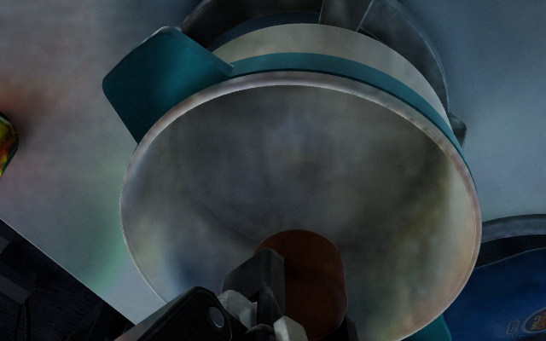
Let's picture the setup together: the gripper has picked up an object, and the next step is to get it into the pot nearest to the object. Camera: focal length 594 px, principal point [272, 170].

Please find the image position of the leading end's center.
[296, 261]
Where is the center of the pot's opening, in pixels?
[294, 242]
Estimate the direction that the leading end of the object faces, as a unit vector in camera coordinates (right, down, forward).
[0.04, -0.51, 0.86]
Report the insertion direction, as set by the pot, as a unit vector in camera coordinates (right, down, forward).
[0.12, -0.56, 0.82]
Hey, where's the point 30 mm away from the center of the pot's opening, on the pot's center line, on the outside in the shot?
[286, 306]
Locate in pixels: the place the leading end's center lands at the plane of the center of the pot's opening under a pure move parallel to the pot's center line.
[299, 242]
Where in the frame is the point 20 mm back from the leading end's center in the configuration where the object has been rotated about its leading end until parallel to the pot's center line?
[291, 306]
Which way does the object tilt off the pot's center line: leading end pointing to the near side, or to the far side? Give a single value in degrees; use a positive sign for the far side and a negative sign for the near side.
3.3
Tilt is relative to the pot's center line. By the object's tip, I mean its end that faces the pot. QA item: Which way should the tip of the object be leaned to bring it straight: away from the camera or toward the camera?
The tip should be leaned 3.3° toward the camera.
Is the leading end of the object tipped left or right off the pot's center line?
left
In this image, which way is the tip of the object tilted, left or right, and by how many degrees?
Left, 3.8 degrees
